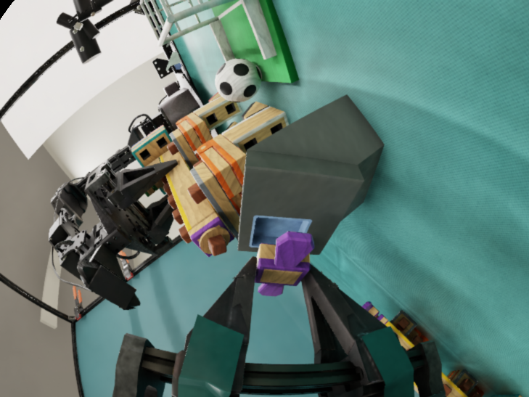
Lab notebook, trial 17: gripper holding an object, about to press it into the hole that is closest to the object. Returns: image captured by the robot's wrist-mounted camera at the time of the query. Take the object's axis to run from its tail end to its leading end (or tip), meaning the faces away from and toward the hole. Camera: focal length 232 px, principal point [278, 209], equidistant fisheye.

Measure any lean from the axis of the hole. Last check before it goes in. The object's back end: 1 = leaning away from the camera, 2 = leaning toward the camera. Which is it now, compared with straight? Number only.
1
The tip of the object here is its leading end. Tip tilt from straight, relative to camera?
3° toward the camera.
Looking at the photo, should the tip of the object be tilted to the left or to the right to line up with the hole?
To the left.
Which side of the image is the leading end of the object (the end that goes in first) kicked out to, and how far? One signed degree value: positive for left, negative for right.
-4°
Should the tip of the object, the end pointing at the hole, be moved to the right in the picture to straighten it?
No
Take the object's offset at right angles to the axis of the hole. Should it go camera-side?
Yes.
